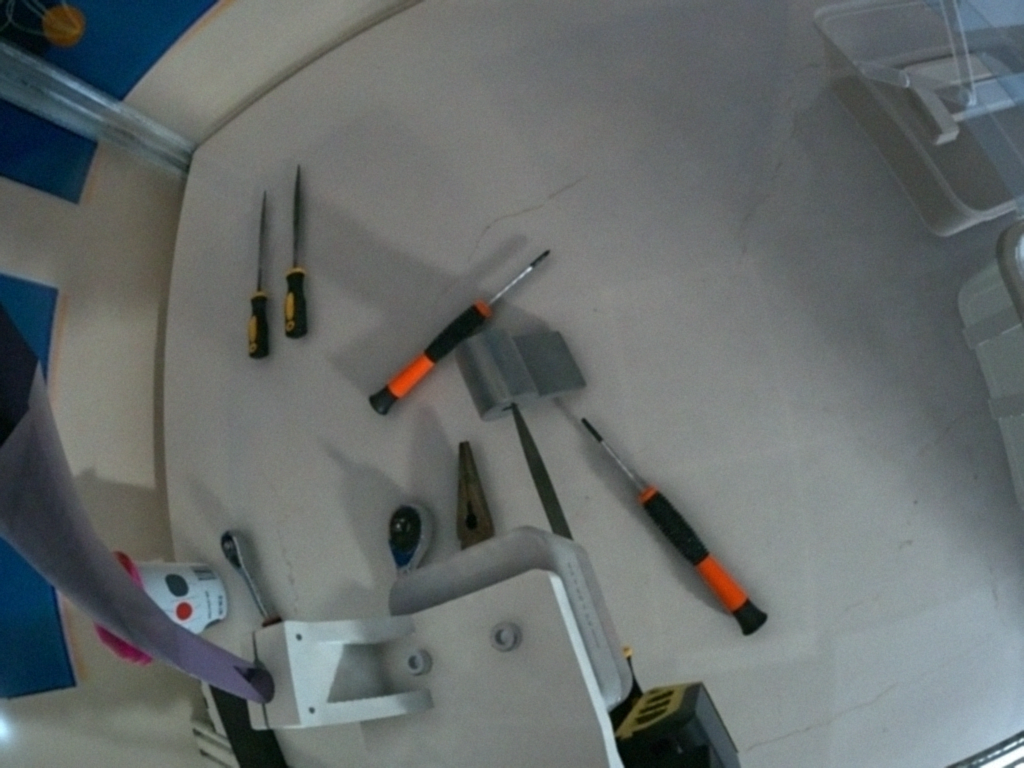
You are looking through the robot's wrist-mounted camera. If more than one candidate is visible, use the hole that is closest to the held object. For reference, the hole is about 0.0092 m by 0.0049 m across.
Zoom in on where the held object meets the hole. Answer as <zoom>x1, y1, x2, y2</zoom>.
<zoom>460, 370, 560, 470</zoom>
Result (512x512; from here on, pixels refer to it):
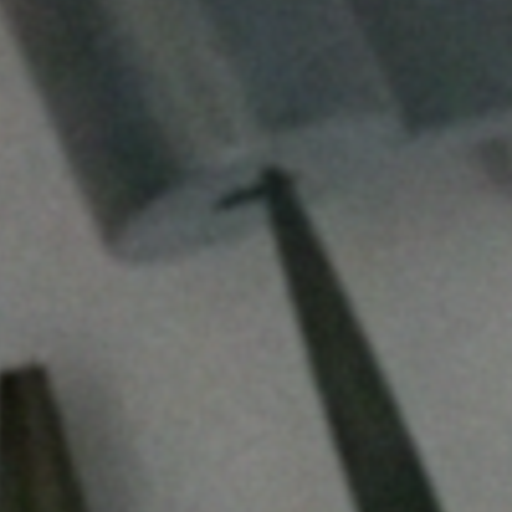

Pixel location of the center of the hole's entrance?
(256, 193)

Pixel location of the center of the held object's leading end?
(269, 168)

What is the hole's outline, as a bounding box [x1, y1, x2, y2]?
[205, 171, 307, 214]

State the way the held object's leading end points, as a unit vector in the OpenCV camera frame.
[-0.32, -0.84, 0.43]

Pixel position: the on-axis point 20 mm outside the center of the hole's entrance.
(344, 385)

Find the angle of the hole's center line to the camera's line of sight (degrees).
76

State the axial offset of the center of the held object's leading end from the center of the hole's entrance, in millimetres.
2

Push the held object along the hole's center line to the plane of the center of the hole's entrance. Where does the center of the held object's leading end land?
(259, 145)

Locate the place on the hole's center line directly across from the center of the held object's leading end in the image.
(266, 214)

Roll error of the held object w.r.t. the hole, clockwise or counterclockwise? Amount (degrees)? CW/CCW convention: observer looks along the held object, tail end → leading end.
Hard to tell from this view: probably between 24° clockwise and 10° counterclockwise. A closer look or another angle would help.

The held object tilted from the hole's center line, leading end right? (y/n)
yes

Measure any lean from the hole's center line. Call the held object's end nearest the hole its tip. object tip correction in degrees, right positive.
-4

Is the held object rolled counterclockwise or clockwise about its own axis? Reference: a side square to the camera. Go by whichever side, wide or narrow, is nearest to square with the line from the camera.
clockwise

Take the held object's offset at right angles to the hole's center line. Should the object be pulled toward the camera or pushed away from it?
pushed

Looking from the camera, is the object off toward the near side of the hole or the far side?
Near side

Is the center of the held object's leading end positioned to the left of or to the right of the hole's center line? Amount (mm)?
2 mm right

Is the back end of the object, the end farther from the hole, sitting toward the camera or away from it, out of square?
Toward the camera

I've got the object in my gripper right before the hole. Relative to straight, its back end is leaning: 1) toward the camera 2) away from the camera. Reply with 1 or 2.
1
